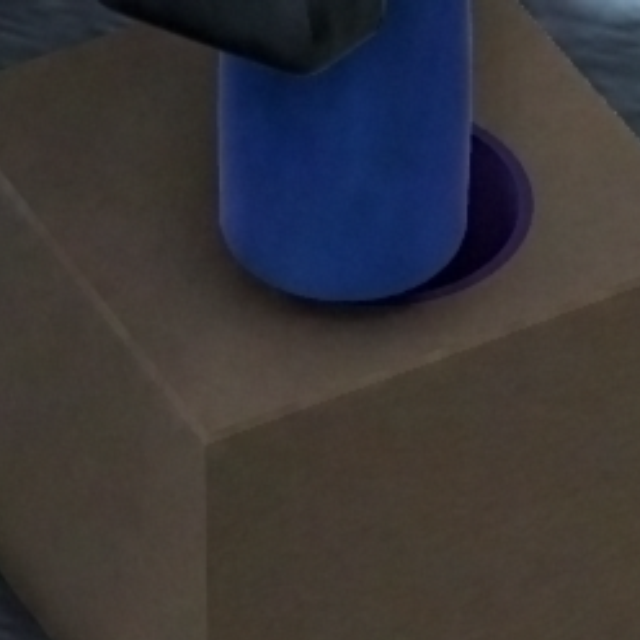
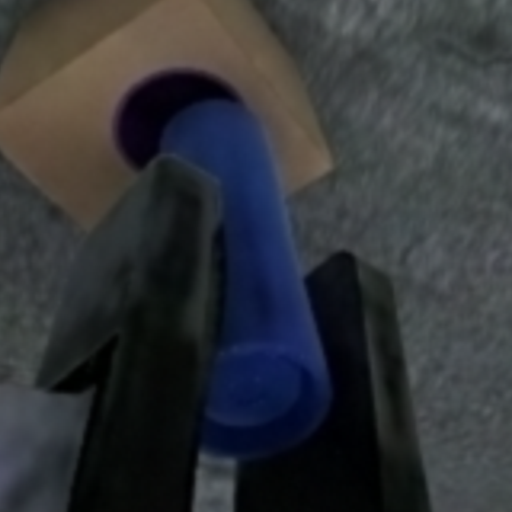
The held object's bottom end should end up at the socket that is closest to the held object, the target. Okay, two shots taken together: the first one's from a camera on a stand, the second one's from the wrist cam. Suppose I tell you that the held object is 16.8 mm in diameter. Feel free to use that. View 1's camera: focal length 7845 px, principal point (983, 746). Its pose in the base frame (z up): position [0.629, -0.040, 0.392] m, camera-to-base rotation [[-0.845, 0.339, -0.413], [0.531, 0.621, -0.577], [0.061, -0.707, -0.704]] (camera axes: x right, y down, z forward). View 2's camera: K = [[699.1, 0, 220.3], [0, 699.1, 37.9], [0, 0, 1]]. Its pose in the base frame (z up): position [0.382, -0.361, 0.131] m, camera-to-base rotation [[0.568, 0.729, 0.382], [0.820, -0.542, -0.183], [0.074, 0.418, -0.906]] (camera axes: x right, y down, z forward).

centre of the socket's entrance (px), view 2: (181, 129)
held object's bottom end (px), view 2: (214, 146)
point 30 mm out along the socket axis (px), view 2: (187, 267)
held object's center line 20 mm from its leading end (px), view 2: (226, 233)
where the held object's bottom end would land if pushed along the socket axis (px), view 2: (213, 137)
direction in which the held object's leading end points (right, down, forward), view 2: [-0.09, -0.41, 0.91]
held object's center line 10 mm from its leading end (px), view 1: (345, 106)
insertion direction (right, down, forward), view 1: [-0.06, 0.71, 0.70]

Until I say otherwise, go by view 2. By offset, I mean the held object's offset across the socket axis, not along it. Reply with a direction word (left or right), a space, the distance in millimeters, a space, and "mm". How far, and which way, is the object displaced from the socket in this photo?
right 4.8 mm
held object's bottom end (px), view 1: (343, 218)
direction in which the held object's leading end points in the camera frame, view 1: [-0.07, 0.70, 0.71]
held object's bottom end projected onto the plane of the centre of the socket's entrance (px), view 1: (343, 246)

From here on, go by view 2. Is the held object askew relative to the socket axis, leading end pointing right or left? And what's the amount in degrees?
left, 1°

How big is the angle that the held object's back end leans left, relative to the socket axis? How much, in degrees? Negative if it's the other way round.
-1

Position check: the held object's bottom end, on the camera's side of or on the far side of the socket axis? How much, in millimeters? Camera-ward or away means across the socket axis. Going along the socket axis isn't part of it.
far side, 2.1 mm
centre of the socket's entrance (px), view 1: (377, 201)
